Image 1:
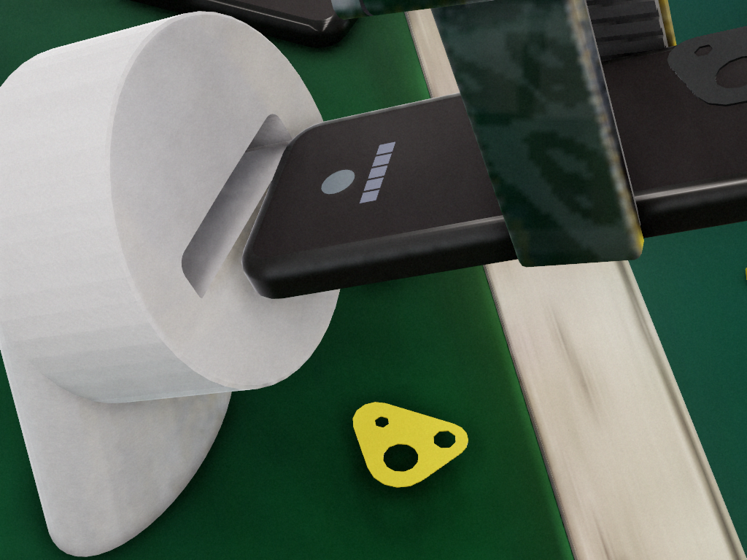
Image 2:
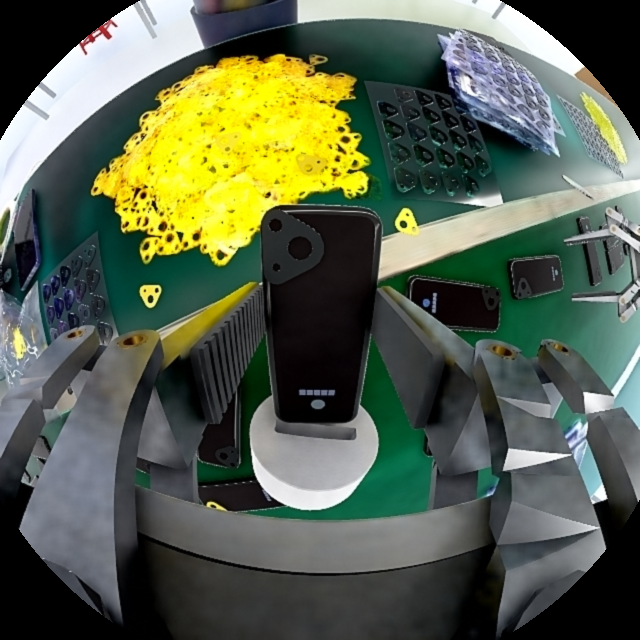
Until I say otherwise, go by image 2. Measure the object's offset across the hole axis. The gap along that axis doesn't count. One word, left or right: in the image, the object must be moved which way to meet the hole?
right
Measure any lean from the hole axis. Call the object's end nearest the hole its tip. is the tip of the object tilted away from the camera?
no
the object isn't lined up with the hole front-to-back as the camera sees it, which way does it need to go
forward, toward the camera
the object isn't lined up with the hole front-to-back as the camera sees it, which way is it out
back, away from the camera
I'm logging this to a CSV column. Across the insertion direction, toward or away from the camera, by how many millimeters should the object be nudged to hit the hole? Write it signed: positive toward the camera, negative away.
4.6
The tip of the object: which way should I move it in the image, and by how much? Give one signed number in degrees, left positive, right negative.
8°
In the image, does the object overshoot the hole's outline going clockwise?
No.
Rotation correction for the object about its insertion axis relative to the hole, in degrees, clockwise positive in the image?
+2
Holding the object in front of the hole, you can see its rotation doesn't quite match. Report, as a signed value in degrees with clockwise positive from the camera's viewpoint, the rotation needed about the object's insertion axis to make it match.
+2 degrees
